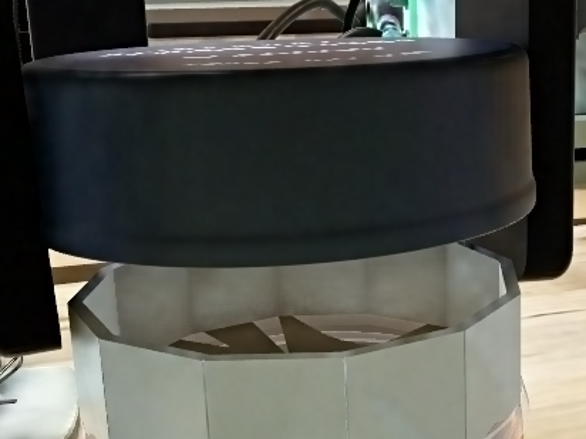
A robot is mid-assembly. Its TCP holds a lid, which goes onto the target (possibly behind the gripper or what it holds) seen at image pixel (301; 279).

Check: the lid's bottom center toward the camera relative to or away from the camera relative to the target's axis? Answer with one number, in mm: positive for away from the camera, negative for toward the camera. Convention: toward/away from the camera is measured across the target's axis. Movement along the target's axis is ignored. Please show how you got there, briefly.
Bottom at (289, 206), target at (301, 279)
Gap along the axis ≈ 6.8 mm
Pushed straight on, it lands at (293, 267)
Its miss has a component of 12.5 px away from the camera
Scale that way ≈ 2.72 px/mm
Offset = 12.5 / 2.72 = 4.6 mm
Final answer: 4.6

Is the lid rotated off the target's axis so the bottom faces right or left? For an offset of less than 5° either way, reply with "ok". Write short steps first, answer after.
Bottom at (289, 206)
10 mm back along its center line: (283, 111)
If it were straight, that would be at (284, 111)
The difference has a component of 1.1 px left
At about 9.81 px/mm, that's 1.1 / 9.81 = 0.1 mm
Its back end leans asin(0.1 / 10) = 1° that way, so its bottom points right
Final answer: ok

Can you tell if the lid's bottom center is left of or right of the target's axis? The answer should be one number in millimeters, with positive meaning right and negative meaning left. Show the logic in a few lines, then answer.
Bottom at (289, 206), target at (301, 279)
Gap along the axis ≈ 6.8 mm
Pushed straight on, it lands at (293, 267)
Its miss has a component of 8.2 px left
Scale that way ≈ 9.61 px/mm
Offset = 8.2 / 9.61 = 0.9 mm
Final answer: -0.9

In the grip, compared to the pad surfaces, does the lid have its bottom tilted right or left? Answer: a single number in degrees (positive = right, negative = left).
1

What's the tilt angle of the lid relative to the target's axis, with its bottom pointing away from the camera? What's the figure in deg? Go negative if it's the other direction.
-2

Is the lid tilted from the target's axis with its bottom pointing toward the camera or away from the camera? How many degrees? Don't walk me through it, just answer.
toward, 2°

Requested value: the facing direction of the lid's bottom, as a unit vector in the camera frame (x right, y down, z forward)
[0.03, 0.97, 0.24]
